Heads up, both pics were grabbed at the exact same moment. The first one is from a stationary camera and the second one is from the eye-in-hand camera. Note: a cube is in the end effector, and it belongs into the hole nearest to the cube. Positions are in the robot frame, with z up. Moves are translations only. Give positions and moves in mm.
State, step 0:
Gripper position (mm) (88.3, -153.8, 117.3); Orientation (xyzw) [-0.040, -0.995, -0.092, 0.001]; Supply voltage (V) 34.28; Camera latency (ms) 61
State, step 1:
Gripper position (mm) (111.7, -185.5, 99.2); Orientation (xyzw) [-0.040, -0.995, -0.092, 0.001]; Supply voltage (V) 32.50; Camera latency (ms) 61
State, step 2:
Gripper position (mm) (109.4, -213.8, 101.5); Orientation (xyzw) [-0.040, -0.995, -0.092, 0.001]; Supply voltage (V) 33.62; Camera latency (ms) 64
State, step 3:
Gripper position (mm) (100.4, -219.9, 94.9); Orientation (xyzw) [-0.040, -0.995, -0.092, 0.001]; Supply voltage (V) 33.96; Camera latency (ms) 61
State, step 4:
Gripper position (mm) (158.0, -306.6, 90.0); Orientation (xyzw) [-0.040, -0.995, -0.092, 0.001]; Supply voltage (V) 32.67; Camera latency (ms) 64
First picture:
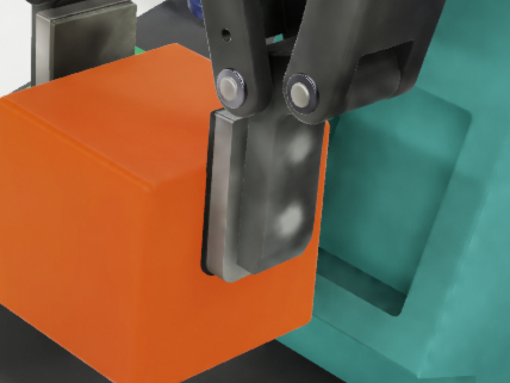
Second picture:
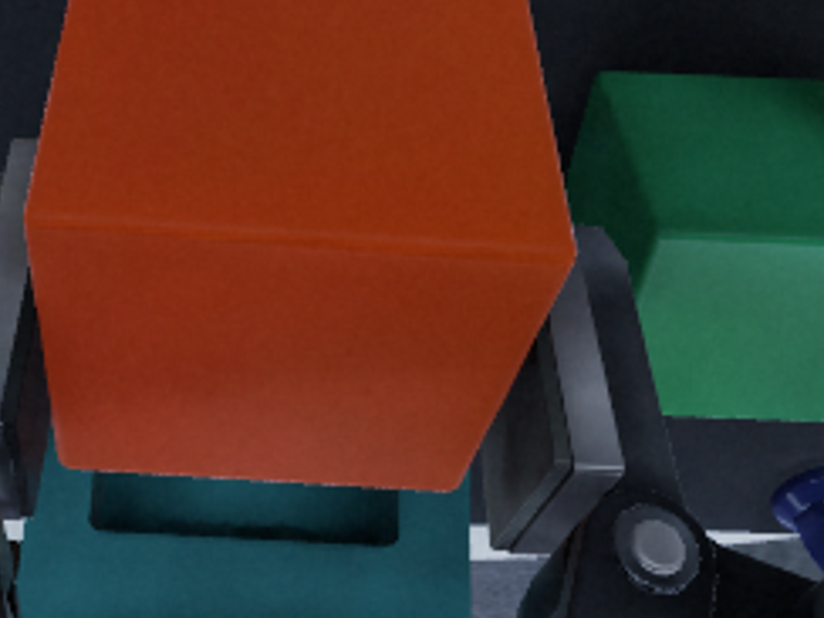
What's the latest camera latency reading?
64 ms

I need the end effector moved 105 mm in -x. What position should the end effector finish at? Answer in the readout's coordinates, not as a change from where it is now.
(53.0, -306.6, 90.0)

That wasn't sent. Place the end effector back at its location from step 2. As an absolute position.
(109.4, -213.8, 101.5)
